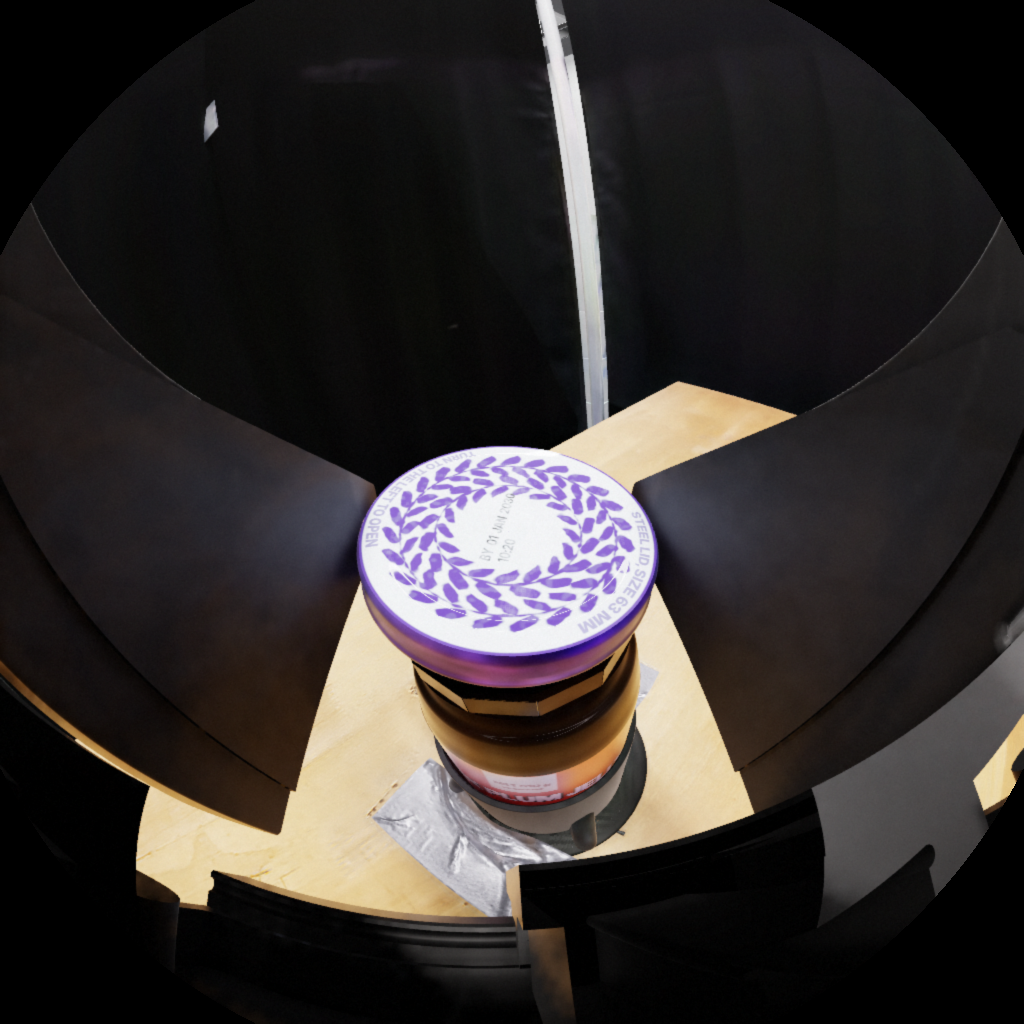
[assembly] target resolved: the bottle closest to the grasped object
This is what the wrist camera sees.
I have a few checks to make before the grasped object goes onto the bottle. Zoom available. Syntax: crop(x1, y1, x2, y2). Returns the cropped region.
crop(380, 400, 780, 800)
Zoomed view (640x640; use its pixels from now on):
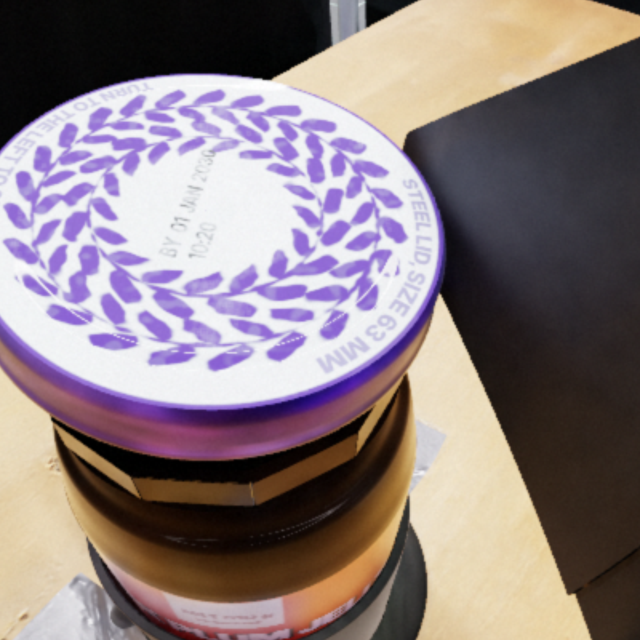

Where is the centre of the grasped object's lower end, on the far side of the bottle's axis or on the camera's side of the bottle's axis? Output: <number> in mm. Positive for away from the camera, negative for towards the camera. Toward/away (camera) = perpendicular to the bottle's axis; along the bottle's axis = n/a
0
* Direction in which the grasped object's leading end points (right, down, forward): [-0.03, 0.77, 0.64]
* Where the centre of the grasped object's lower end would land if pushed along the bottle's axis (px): [215, 315]
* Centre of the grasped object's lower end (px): [203, 245]
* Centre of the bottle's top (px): [215, 315]

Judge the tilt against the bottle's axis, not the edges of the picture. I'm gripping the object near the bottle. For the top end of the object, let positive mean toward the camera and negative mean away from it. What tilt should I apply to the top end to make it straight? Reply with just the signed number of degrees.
-5.4

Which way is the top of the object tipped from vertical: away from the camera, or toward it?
toward
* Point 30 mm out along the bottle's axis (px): [188, 157]
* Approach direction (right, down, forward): [0.12, 0.81, 0.58]

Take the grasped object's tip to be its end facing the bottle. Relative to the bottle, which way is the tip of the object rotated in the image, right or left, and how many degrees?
Left, 8.0 degrees
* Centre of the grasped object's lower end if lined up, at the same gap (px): [203, 245]
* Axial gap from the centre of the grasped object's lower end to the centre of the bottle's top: 15 mm
